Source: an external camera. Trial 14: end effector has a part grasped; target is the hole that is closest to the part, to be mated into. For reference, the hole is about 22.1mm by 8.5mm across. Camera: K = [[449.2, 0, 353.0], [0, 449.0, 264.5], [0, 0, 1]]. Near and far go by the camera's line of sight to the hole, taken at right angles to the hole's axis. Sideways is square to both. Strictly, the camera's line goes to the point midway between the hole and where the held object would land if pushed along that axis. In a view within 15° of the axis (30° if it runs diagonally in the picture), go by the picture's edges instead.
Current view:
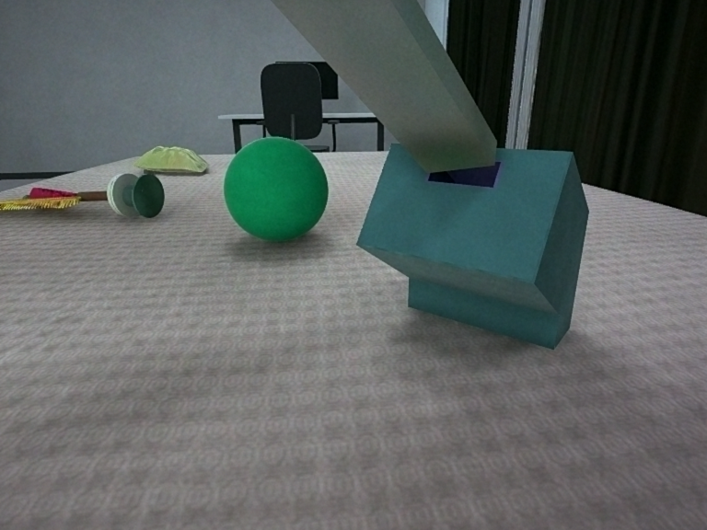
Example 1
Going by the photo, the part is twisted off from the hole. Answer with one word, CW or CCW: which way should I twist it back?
CW

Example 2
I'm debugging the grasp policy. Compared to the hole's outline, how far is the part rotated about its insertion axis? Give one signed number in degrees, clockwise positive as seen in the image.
-11°

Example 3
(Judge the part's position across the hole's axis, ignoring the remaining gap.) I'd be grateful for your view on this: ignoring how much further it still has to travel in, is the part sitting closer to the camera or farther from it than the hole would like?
farther

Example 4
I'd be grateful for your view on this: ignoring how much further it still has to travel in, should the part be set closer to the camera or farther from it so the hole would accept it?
closer

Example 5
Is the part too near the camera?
No

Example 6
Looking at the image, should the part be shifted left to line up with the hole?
Yes

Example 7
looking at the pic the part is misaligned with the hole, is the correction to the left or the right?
to the left

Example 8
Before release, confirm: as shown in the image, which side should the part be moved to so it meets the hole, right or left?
Left
